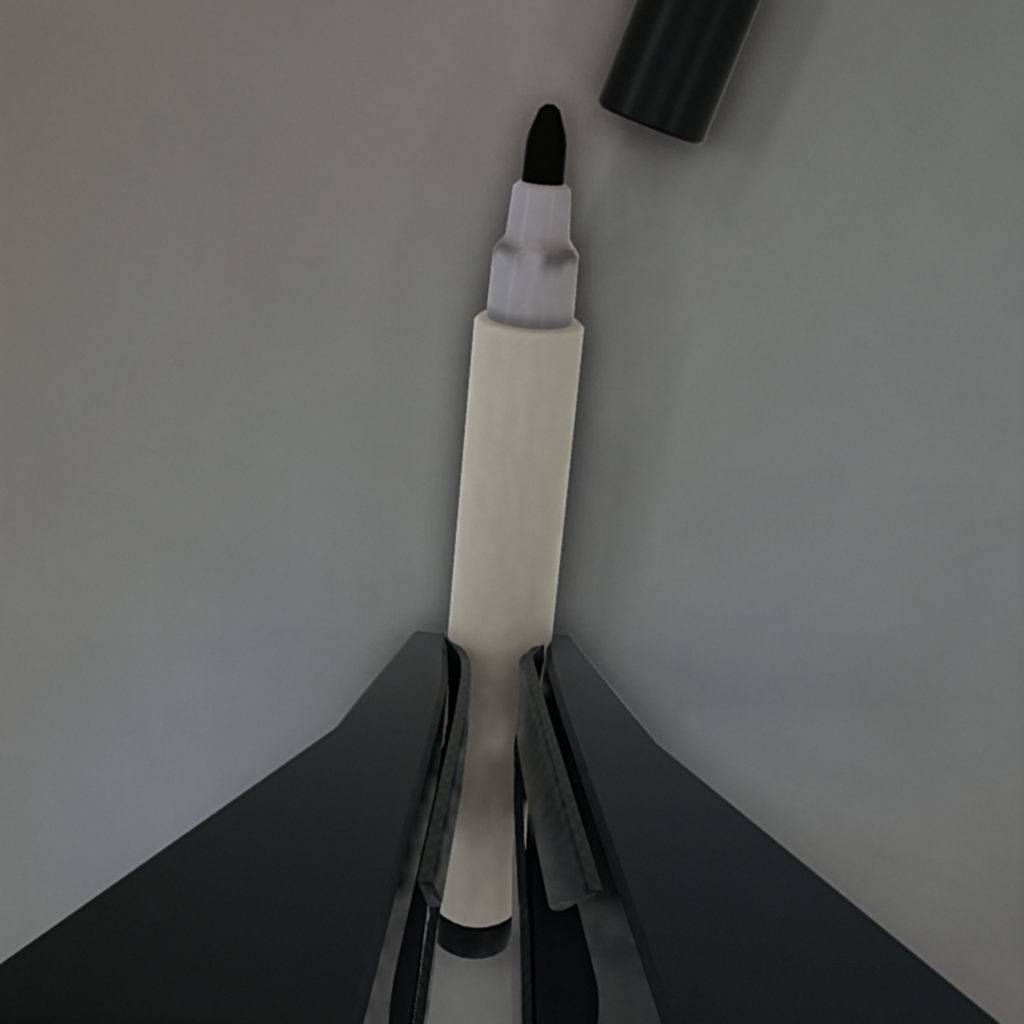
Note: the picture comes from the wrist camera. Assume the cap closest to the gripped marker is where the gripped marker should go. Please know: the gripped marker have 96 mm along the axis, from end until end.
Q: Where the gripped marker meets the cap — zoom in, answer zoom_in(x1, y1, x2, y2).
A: zoom_in(270, 0, 800, 530)
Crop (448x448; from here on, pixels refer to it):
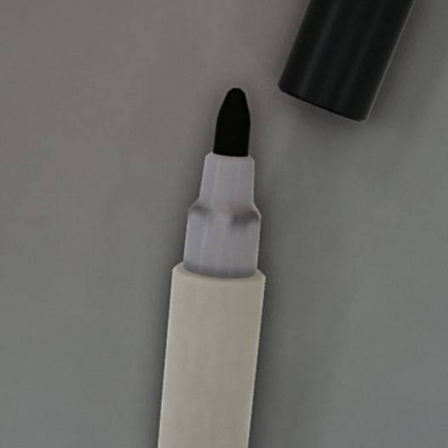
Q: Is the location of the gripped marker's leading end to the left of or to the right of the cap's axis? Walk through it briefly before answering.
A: Leading end at (236,87), cap at (320,105)
Gap along the axis ≈ 1.3 mm
Pushed straight in, it lands at (241,75)
Its miss has a component of 85.1 px to the left
Scale that way ≈ 9.14 px/mm
Offset = 85.1 / 9.14 = 9.3 mm
=> Left
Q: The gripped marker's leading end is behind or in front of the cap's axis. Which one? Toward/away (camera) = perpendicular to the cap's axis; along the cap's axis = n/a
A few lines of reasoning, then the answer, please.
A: Leading end at (236,87), cap at (320,105)
Gap along the axis ≈ 1.3 mm
Pushed straight in, it lands at (241,75)
Its miss has a component of 1.2 px toward the viewer
Scale that way ≈ 0.37 px/mm
Offset = 1.2 / 0.37 = 3.2 mm
=> In front
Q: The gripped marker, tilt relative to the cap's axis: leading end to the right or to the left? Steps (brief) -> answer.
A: Leading end at (236,87)
30 mm back along its center line: (211,351)
If it were straight, that would be at (147,337)
The difference has a component of 65.1 px to the right
At about 8.4 px/mm, that's 65.1 / 8.4 = 7.7 mm
Its rear end leans asin(7.7 / 30) = 15° that way, so its leading end points to the left
=> Left
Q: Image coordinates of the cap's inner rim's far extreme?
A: (319,103)
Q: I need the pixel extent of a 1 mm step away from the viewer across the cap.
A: 0.5
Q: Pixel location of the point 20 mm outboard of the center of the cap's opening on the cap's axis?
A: (256,271)
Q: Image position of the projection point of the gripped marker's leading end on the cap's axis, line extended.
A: (316,117)
